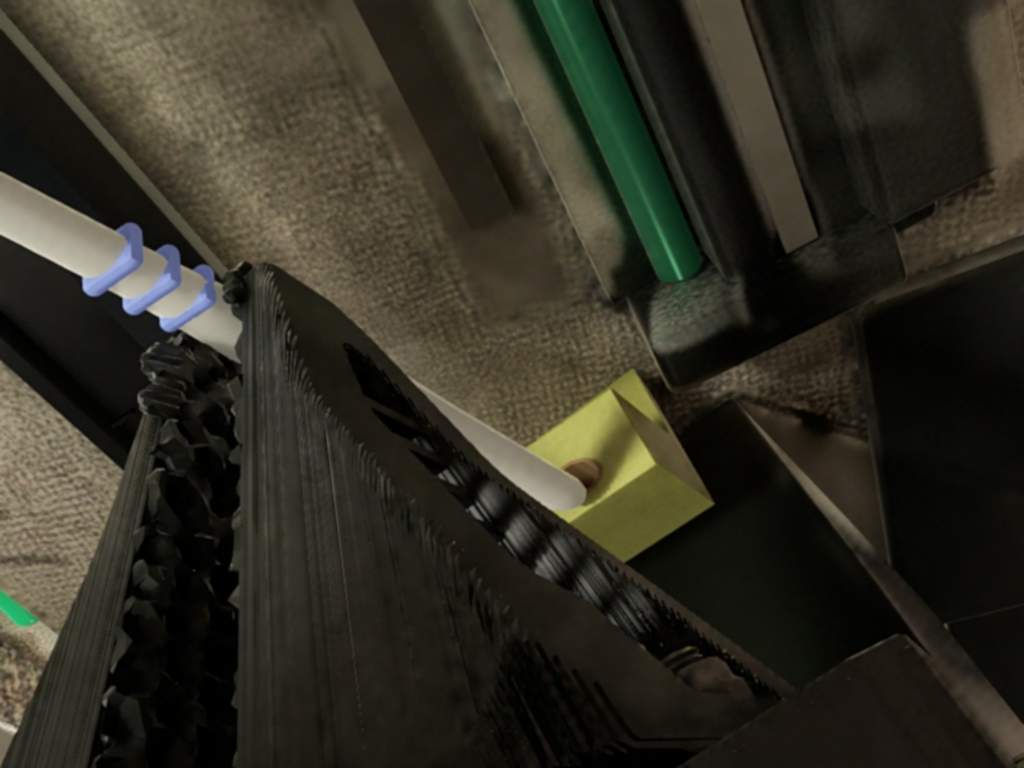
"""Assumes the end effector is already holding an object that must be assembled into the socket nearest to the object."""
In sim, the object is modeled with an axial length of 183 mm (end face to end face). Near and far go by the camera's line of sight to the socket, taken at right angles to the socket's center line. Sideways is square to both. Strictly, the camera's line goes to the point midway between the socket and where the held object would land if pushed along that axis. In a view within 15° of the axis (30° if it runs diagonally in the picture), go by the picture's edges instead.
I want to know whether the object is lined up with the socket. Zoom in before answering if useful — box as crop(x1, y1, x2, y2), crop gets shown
crop(490, 400, 680, 590)
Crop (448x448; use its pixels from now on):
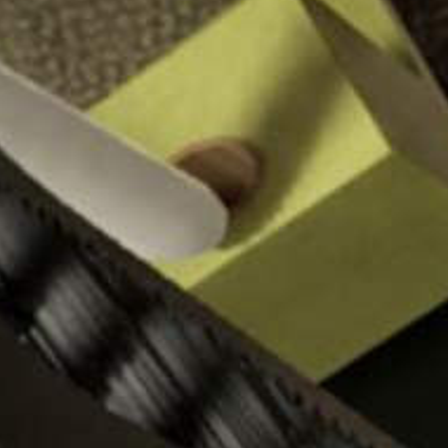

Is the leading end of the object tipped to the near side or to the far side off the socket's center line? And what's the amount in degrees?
Near side, 1.1°

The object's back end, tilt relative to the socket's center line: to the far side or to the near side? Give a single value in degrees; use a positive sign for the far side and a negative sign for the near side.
1.1

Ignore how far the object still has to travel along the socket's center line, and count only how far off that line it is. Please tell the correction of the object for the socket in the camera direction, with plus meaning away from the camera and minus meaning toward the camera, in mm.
+3.9 mm

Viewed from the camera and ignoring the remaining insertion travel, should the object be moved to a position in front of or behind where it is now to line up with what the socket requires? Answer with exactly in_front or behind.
behind

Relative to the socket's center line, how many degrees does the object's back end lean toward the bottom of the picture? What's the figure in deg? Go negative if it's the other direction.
-0.7
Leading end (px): [204, 239]
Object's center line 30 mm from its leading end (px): [46, 158]
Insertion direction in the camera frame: [0.47, 0.31, 0.82]
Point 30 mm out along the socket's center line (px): [53, 106]
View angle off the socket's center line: 27.5°
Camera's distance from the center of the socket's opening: 19.2 cm
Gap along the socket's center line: 2.6 mm
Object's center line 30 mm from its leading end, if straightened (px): [50, 165]
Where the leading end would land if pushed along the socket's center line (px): [215, 244]
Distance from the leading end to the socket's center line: 5.9 mm
